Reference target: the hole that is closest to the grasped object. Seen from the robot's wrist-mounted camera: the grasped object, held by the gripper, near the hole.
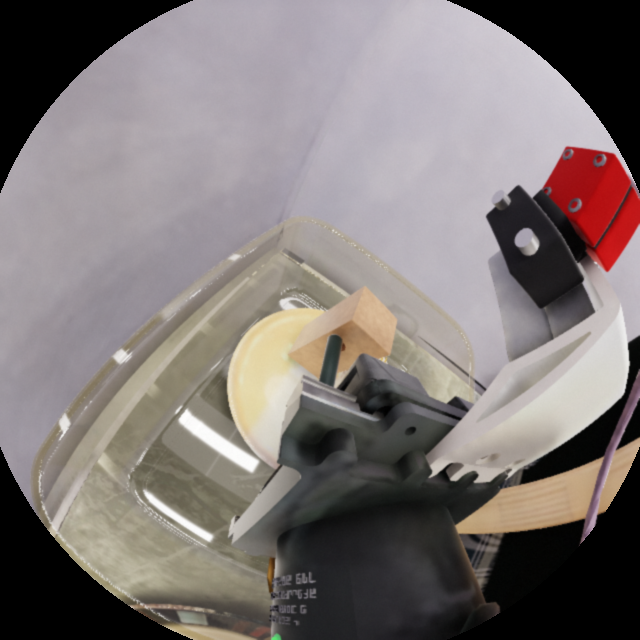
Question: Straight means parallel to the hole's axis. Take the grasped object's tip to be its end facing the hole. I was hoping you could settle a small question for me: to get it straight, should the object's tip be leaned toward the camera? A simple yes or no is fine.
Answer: Yes

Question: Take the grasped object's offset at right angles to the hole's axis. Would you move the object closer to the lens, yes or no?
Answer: No

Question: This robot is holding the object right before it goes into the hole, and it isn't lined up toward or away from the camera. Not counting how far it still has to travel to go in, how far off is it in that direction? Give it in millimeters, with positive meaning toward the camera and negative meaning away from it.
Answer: +13.3 mm
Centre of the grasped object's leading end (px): (335, 336)
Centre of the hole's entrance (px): (335, 344)
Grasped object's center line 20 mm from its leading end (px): (332, 355)
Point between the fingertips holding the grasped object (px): (314, 420)
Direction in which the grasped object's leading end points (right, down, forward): [0.19, -0.69, 0.70]
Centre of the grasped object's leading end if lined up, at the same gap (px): (334, 346)
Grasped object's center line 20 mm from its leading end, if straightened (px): (327, 355)
